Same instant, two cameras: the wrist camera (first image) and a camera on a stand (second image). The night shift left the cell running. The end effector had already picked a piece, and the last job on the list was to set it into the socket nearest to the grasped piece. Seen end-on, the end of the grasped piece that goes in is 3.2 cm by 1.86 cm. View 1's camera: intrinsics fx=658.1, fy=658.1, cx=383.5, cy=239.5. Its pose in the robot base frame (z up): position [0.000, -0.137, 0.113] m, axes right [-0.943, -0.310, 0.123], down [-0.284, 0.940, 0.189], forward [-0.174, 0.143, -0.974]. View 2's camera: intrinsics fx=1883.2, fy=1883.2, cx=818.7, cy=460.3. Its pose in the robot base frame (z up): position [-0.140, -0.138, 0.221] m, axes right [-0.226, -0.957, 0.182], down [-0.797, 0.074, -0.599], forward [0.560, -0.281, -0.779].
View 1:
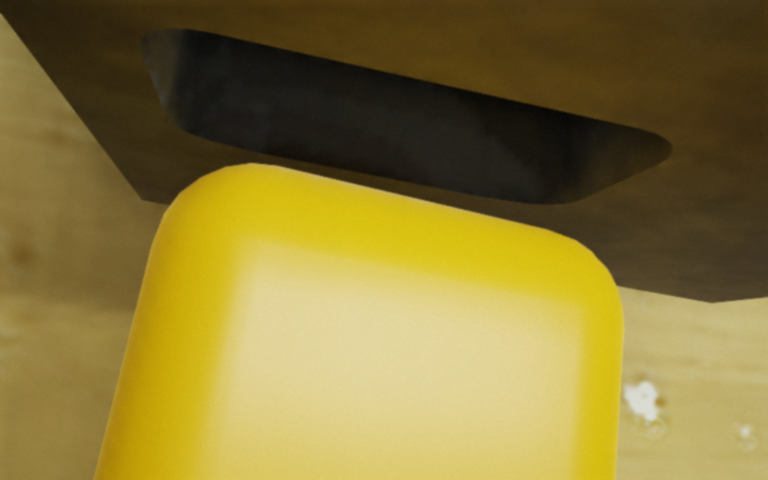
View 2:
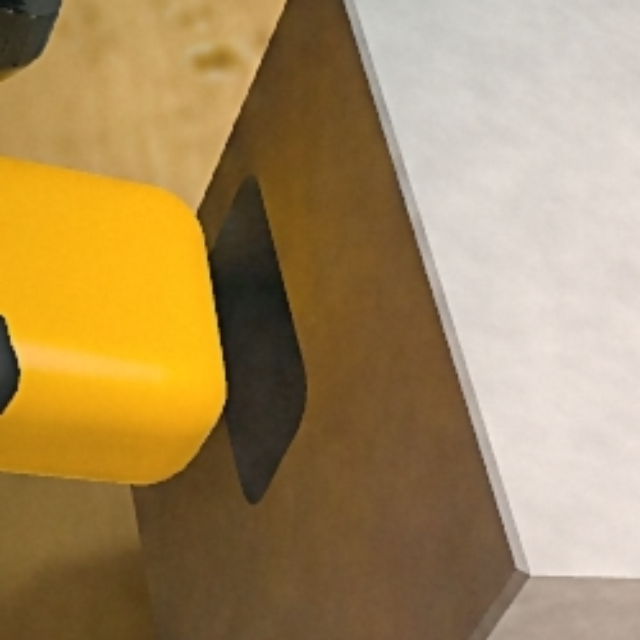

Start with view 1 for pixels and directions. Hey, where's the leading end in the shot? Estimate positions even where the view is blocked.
(398, 213)

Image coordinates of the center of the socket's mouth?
(398, 138)

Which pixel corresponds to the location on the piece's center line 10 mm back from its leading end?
(376, 357)

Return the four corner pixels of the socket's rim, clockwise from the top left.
(126, 13), (703, 143), (556, 211), (173, 136)

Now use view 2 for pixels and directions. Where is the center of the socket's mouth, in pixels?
(250, 338)

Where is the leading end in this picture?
(200, 341)

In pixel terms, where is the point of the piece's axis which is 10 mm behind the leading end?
(100, 326)

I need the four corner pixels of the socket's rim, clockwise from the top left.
(252, 156), (313, 401), (248, 525), (196, 284)

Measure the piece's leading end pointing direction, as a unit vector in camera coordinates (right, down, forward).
[0.78, 0.11, 0.62]

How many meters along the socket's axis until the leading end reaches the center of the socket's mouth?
0.0052 m

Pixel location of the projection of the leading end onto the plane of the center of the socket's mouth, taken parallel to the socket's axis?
(250, 346)

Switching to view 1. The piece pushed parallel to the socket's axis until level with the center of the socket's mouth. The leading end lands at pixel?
(408, 142)

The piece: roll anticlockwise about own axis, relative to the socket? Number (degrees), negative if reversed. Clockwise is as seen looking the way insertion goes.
-4

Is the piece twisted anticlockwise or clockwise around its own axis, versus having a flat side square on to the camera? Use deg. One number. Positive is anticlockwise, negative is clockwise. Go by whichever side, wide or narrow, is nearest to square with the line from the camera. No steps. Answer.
-14

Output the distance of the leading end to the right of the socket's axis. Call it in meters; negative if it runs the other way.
0.0007

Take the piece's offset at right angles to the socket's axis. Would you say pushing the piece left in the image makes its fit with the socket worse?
No

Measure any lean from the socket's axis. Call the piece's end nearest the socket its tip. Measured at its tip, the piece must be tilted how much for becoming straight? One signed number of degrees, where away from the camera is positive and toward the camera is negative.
-3°

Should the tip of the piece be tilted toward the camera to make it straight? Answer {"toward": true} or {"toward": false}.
{"toward": true}

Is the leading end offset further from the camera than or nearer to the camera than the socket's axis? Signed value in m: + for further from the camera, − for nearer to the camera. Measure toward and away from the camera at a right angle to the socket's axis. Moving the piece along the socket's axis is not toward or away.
0.0004

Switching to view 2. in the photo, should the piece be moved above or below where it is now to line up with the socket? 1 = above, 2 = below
1

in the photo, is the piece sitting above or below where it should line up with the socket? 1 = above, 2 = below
2

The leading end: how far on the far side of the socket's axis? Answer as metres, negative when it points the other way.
-0.0003

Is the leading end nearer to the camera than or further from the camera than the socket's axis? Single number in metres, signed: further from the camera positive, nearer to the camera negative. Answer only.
-0.0003
